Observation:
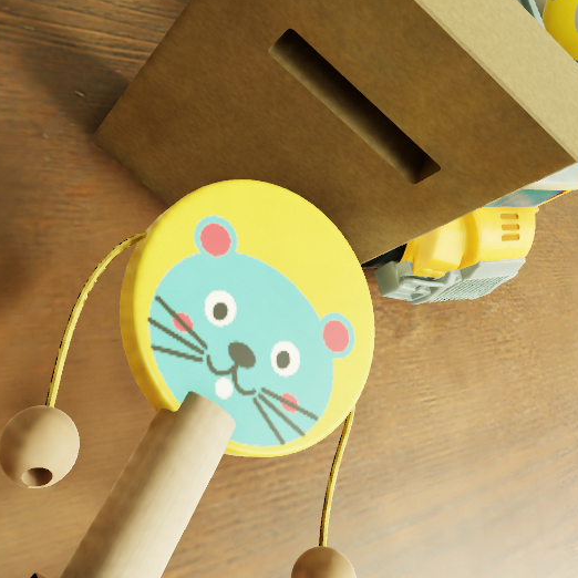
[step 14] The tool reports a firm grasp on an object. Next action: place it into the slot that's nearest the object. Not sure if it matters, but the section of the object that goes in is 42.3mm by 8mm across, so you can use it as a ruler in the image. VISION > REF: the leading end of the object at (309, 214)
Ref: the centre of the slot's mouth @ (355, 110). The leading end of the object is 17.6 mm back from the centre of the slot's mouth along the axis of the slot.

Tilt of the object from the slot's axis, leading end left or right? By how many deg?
right, 1°
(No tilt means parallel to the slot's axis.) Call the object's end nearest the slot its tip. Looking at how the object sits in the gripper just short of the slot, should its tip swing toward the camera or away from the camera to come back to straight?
Its tip should swing 6° away from the camera.
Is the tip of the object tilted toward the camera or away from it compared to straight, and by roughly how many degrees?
Toward the camera, 6°
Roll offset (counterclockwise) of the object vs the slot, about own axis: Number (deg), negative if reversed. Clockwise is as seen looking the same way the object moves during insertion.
-1
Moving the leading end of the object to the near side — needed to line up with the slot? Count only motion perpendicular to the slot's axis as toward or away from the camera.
yes
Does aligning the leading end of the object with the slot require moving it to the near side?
yes
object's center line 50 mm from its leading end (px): (193, 428)
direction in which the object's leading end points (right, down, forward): [0.45, -0.74, 0.50]
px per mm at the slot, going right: 4.9
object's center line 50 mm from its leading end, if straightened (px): (199, 422)
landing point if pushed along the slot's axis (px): (337, 160)
